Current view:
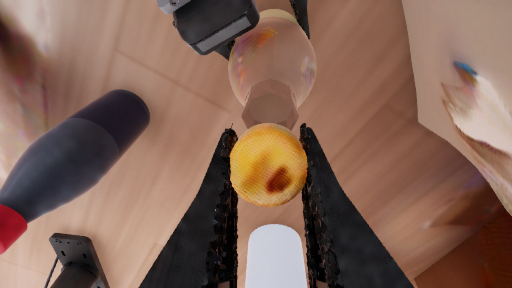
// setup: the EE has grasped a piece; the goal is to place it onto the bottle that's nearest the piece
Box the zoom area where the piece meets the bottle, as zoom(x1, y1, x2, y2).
zoom(180, 70, 330, 220)
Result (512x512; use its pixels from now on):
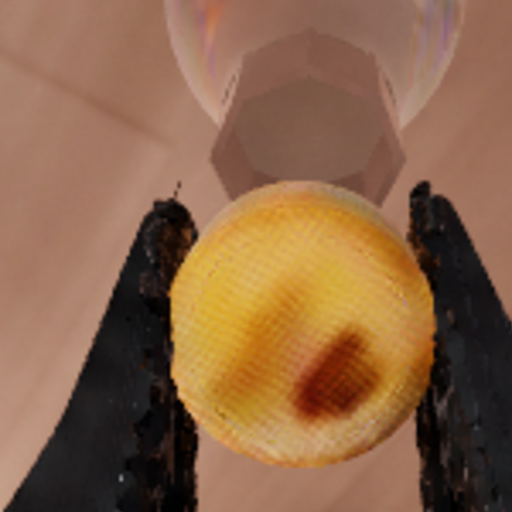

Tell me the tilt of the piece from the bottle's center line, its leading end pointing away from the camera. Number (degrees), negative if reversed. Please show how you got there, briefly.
If it were straight, the piece would be seen about 35° from end-on
It's seen about 16° from end-on
Its rear end leans 35 - 16 = 19° closer to the camera, so its leading end points farther from the camera
Answer: 19

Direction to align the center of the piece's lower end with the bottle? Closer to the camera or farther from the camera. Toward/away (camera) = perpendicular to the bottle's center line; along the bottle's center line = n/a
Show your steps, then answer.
Leading end at [301, 297], bottle at [306, 159]
Gap along the axis ≈ 10.6 mm
Pushed straight on, it lands at [302, 255]
Its miss has a component of 96.1 px farther from the camera
Scale that way ≈ 6.23 px/mm
Offset = 96.1 / 6.23 = 15.4 mm
Answer: Closer

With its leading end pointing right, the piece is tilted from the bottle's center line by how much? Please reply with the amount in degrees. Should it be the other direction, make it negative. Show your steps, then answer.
Leading end at [301, 297]
10 mm back along its center line: [300, 319]
If it were straight, that would be at [298, 343]
The difference has a component of 0.1 px right
At about 8.05 px/mm, that's 0.1 / 8.05 = 0.0 mm
Its rear end leans asin(0.0 / 10) = 0° that way
Answer: 0

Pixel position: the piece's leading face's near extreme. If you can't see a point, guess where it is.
[306, 179]

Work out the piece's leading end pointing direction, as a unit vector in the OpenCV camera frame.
[0.06, -0.22, 0.97]

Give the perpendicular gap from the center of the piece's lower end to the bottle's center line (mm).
15.4
